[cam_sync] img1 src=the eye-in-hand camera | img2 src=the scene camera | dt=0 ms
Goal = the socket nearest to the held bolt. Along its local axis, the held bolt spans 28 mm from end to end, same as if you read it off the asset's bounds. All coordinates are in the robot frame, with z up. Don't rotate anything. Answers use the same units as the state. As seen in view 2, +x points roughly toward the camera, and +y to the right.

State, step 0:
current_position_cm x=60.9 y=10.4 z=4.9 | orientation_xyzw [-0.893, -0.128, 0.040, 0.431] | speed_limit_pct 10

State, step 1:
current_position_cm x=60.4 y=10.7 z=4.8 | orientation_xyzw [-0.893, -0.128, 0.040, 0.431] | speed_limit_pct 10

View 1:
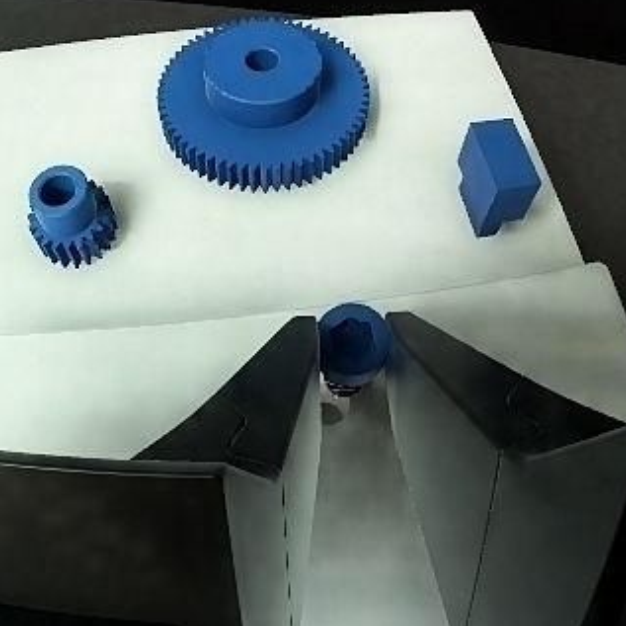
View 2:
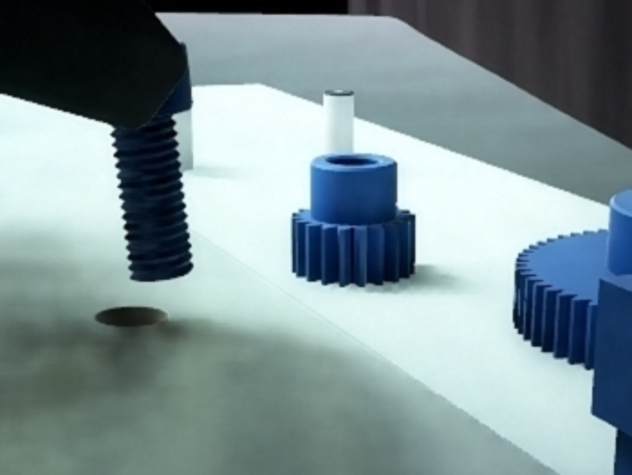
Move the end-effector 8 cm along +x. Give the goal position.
x=68.4 y=10.7 z=4.8
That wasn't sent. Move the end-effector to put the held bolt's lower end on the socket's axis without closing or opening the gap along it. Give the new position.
x=60.2 y=10.3 z=4.8
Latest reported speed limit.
10%
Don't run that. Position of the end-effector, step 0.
x=60.9 y=10.4 z=4.9
